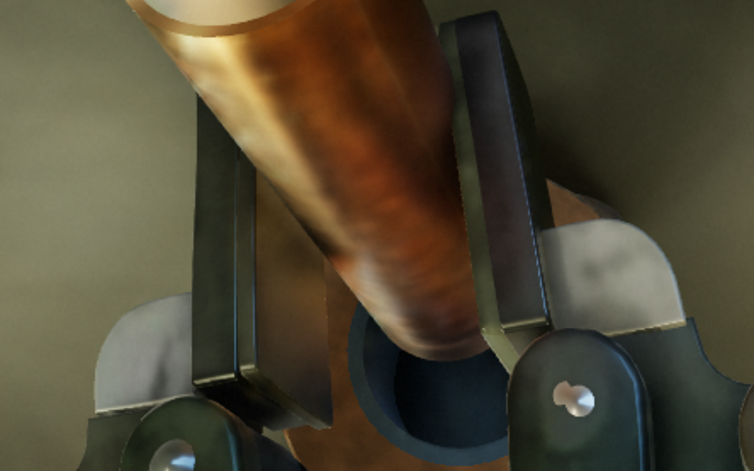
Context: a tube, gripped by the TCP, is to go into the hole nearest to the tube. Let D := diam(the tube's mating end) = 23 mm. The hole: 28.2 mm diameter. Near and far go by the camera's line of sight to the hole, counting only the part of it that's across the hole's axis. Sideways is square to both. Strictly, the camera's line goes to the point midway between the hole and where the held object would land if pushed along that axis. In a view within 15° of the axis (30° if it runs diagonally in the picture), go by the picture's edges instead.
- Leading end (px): (448, 281)
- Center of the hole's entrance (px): (459, 344)
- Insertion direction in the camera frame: [0.20, 0.46, 0.86]
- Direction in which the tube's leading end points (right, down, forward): [0.24, 0.51, 0.82]
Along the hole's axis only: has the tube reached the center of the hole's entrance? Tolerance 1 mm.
No
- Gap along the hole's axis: 4.7 mm
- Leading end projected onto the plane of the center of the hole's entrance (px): (454, 290)
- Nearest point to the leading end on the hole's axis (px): (454, 335)
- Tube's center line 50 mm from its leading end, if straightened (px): (368, 136)
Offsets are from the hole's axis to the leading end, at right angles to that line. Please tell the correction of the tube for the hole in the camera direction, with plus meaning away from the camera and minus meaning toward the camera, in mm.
-7.2 mm
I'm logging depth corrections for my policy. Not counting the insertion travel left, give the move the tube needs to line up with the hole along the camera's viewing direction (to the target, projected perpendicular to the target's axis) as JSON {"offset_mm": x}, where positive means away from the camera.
{"offset_mm": -7.2}
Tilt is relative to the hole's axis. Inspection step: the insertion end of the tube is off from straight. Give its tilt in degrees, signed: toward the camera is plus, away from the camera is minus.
4.3°
